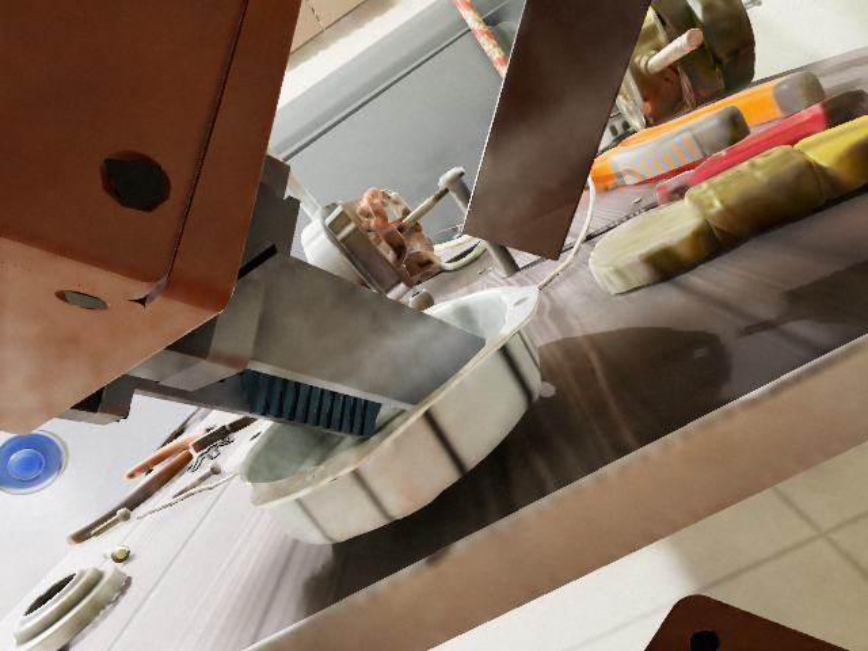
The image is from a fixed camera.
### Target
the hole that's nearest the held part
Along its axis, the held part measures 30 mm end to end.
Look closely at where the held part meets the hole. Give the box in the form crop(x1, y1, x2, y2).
crop(420, 160, 580, 320)
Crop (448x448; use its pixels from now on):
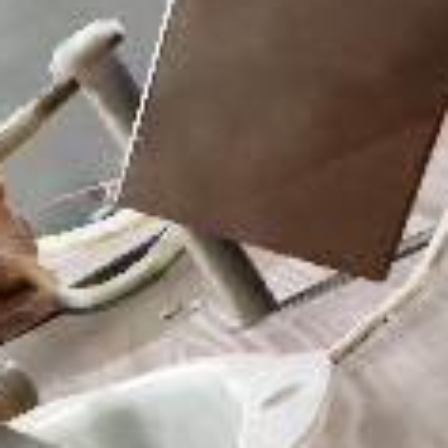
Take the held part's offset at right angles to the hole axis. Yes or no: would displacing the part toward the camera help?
Yes
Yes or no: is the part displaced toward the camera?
No
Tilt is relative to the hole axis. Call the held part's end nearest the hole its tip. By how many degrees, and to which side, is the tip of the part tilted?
3° to the right
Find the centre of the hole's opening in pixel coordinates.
[283, 396]
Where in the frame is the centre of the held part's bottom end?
[261, 317]
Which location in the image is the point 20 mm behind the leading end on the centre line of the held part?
[140, 132]
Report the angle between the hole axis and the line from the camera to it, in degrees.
75°
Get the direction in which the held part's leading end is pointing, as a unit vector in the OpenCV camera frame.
[0.56, 0.80, 0.19]
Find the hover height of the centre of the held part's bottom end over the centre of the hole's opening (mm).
7 mm
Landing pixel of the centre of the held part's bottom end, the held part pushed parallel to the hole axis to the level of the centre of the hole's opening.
[297, 380]
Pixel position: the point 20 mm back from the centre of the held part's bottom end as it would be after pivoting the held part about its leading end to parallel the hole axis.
[150, 126]
